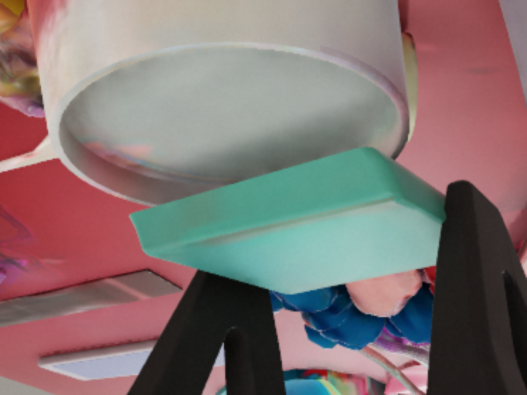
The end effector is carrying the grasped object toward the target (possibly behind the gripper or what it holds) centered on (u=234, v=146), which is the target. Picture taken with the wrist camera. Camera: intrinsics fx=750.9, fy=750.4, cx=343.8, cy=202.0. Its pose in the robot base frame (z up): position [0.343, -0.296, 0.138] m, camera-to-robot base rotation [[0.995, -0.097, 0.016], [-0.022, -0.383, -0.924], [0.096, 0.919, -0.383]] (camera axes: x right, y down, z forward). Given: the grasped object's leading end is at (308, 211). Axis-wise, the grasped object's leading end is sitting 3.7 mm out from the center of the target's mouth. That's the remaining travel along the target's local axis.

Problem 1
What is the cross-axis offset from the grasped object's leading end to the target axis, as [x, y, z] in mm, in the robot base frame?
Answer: [-9.5, 20.1, 0.0]
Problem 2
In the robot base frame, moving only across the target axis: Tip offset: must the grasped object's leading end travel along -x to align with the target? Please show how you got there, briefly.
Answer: Move right ≈ -11.1 mm, along [1.00, -0.08, 0.00]
Move to the far side ≈ -19.2 mm, along [-0.08, -1.00, 0.00]
x: -11.1 × 1.0 + -19.2 × -0.08 = -9.6 mm
=> Yes
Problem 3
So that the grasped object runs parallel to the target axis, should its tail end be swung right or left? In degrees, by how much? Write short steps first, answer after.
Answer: Leading end at (308, 211)
10 mm back along its center line: (310, 267)
If it were straight, that would be at (312, 266)
The difference has a component of 2.0 px left
At about 5.93 px/mm, that's 2.0 / 5.93 = 0.3 mm
Its tail end leans asin(0.3 / 10) = 2° that way, so its leading end points right
=> Right, 2°
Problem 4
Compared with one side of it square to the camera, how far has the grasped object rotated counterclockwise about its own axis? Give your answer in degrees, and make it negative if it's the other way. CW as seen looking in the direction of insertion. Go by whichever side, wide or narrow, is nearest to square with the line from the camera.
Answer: +34
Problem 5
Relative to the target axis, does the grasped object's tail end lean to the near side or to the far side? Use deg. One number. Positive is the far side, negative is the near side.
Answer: +1
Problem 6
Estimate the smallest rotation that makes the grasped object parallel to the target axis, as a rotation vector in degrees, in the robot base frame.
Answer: [-1, 2, 0]
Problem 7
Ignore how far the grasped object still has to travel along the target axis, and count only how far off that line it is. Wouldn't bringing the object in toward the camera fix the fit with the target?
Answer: Yes
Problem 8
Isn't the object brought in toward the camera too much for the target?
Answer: No
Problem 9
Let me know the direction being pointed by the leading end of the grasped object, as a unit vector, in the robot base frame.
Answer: [0.03, 0.02, -1.00]
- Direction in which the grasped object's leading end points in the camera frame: [-0.06, -0.93, 0.37]
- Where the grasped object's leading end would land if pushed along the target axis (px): (306, 192)
